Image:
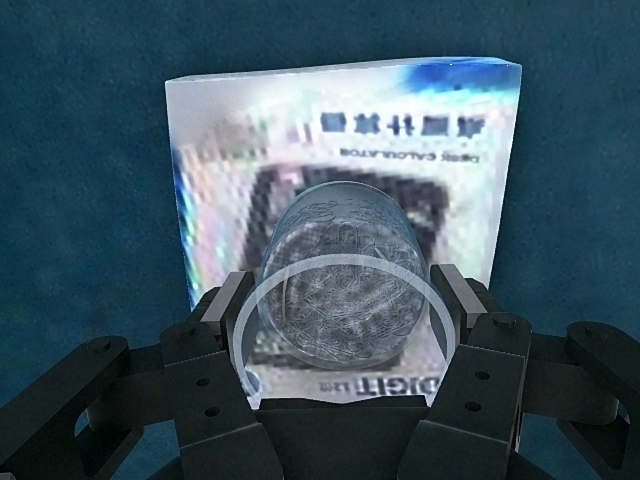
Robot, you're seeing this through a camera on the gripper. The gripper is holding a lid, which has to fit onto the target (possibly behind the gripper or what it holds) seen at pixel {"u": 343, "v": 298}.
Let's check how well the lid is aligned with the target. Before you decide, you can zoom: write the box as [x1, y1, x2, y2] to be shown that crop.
[190, 140, 530, 480]
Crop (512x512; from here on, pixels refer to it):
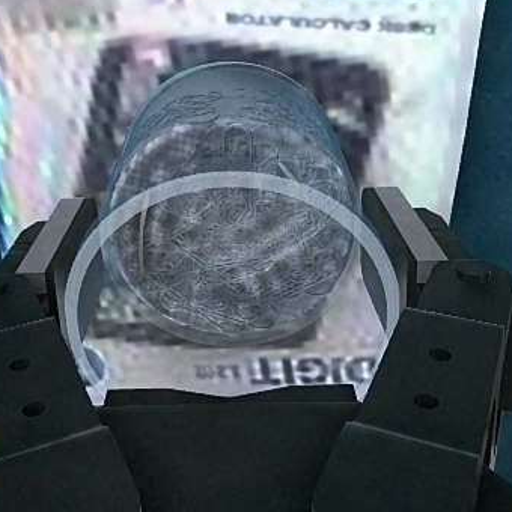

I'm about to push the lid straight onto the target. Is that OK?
Yes. It's lined up and straight, so guide it straight on.

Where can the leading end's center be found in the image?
(230, 301)

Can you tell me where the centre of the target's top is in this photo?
(230, 239)

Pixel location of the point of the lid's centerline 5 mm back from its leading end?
(230, 317)

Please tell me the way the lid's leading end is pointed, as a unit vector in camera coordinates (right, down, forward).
[0.03, -0.41, 0.91]

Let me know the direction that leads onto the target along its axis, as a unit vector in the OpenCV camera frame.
[0.04, -0.38, 0.92]

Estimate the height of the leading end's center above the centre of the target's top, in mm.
24

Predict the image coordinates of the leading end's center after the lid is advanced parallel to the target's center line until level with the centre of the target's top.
(229, 238)
